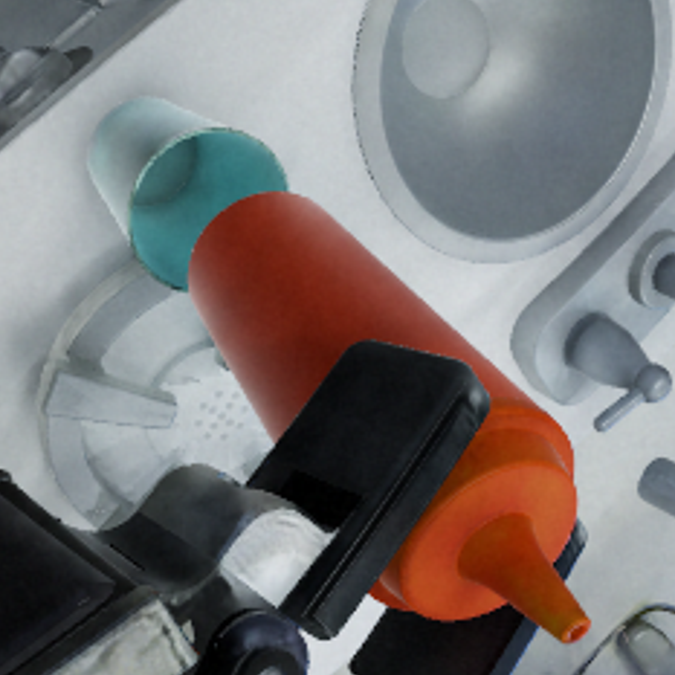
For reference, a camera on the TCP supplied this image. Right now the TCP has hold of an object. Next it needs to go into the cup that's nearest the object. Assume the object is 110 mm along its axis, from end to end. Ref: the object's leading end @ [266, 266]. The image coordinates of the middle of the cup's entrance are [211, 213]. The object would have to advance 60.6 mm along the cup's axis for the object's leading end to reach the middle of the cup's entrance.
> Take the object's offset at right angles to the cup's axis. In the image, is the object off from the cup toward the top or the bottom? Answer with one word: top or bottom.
top
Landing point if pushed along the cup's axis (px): [176, 186]

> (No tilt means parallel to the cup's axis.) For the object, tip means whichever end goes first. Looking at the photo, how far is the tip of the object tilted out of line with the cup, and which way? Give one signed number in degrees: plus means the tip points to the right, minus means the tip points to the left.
4°

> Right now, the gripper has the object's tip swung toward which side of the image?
Right

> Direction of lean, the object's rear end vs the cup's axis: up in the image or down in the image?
Down
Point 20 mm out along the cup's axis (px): [238, 237]
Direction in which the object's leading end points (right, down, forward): [-0.37, -0.31, 0.88]
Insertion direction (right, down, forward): [-0.44, -0.25, 0.86]
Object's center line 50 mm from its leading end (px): [365, 390]
